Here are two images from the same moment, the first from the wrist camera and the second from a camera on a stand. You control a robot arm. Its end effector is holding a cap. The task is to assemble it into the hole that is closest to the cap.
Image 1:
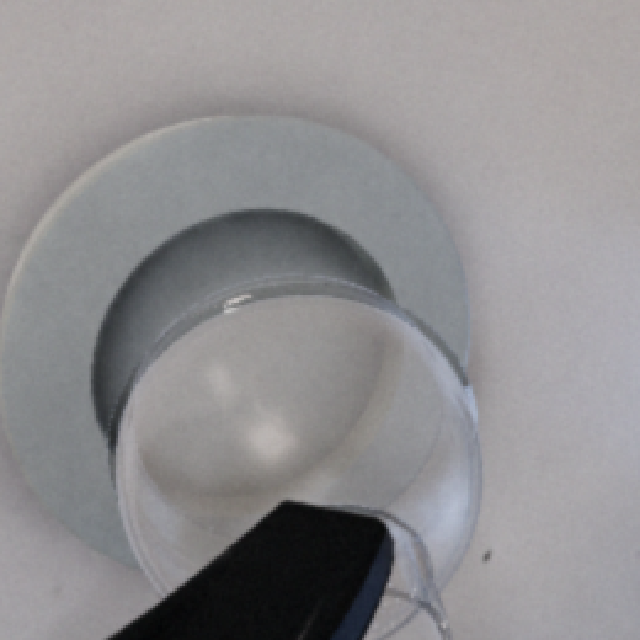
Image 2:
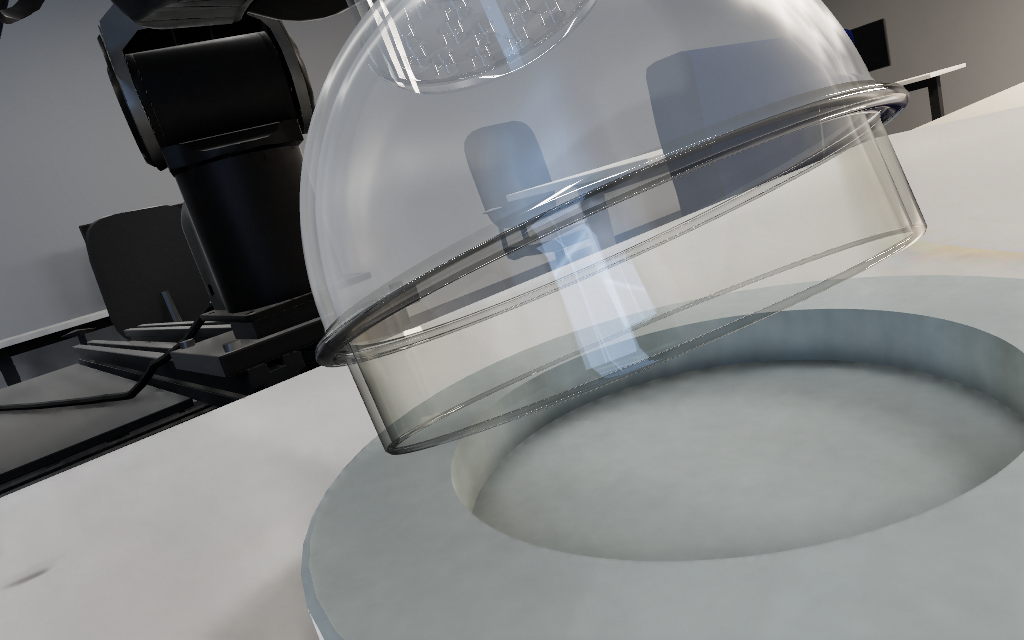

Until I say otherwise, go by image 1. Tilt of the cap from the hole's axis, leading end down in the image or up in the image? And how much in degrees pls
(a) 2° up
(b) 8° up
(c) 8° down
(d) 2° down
b

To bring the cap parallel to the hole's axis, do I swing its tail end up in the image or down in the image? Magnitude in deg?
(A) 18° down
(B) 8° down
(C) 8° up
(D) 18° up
C

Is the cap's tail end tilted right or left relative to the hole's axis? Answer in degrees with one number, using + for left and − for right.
14

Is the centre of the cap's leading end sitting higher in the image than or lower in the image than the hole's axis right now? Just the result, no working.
lower

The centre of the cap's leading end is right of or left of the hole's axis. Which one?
right

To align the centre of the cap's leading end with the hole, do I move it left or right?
left
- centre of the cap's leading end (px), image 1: [289, 424]
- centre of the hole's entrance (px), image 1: [257, 373]
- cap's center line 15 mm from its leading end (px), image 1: [296, 459]
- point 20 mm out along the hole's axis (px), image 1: [285, 402]
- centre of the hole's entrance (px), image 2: [704, 394]
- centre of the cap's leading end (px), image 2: [634, 343]
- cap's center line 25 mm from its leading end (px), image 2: [569, 194]
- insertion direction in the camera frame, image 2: [0.27, 0.94, 0.20]
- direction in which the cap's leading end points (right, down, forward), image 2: [0.39, 0.92, -0.04]
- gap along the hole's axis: 0.0127 m
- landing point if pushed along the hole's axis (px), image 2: [653, 419]
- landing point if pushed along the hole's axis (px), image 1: [272, 405]
